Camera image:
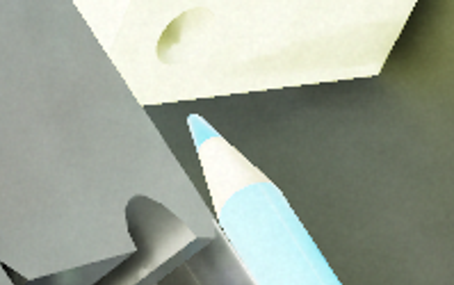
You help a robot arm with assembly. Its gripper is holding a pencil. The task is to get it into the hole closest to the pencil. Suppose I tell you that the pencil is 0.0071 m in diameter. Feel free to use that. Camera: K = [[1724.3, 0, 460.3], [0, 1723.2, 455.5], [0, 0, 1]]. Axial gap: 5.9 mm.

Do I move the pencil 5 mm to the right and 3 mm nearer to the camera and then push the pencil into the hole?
Not yet. Swing the pencil's back end 7° to the right and 11° further from the camera, pivoting on its leading end. Then make that move, and push it straight in.
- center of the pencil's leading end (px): (192, 116)
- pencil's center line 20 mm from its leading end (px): (273, 243)
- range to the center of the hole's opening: 19.2 cm
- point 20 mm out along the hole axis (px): (299, 159)
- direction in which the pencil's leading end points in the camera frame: [-0.49, -0.74, 0.46]
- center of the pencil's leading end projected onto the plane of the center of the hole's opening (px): (160, 81)
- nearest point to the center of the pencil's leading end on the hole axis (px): (218, 71)
